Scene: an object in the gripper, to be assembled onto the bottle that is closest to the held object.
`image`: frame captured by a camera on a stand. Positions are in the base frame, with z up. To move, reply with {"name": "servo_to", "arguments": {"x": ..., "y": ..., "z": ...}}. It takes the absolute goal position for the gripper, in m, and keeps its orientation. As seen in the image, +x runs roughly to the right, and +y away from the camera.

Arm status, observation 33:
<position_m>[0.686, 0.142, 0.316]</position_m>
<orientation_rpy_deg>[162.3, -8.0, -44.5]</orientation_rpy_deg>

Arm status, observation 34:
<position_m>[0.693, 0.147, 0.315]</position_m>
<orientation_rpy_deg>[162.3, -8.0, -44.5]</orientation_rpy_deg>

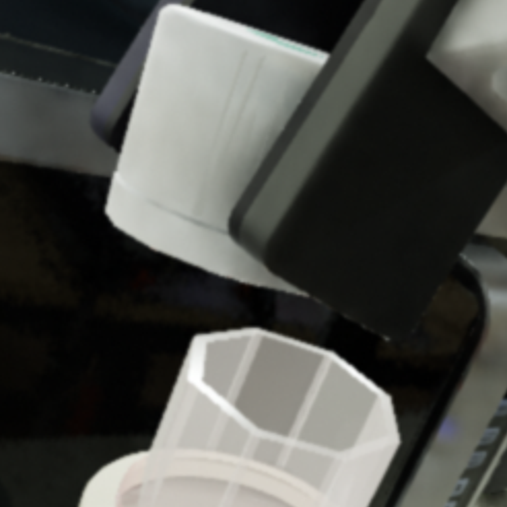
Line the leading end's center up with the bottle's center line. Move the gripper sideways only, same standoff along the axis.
{"name": "servo_to", "arguments": {"x": 0.704, "y": 0.140, "z": 0.315}}
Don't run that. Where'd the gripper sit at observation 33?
[0.686, 0.142, 0.316]
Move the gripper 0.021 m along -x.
{"name": "servo_to", "arguments": {"x": 0.672, "y": 0.147, "z": 0.315}}
